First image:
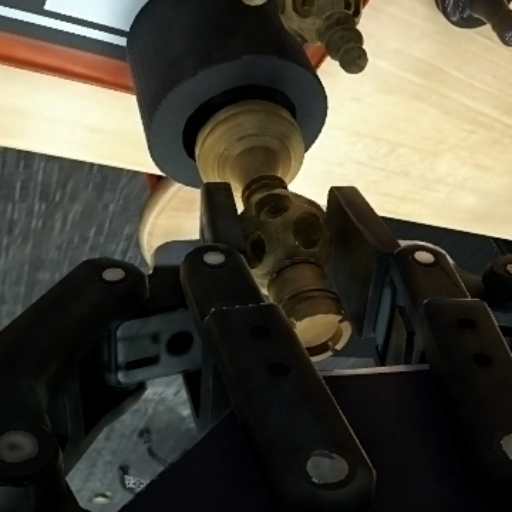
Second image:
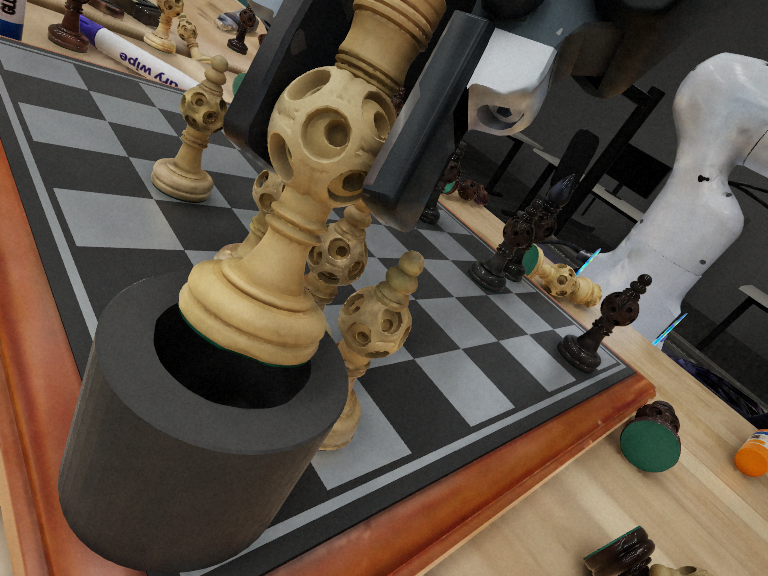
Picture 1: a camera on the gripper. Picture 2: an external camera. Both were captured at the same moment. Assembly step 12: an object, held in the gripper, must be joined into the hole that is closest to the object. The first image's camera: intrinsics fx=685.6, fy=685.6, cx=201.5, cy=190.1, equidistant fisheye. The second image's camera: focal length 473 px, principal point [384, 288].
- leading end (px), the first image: [247, 144]
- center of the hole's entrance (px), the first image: [240, 129]
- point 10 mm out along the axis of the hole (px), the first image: [249, 153]
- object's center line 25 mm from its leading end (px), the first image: [266, 195]
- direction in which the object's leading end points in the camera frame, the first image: [-0.15, -0.59, 0.79]
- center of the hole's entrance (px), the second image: [238, 346]
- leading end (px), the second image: [248, 327]
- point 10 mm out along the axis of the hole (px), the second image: [253, 313]
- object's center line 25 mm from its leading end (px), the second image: [296, 226]
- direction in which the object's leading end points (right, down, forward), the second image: [-0.46, 0.86, 0.22]
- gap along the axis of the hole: 6.1 mm
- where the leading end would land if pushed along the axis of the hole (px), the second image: [239, 347]
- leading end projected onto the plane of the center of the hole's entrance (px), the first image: [241, 129]
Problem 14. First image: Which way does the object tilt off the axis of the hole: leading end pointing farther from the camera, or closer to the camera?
farther
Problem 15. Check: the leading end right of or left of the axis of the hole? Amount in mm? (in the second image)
0.4 mm right
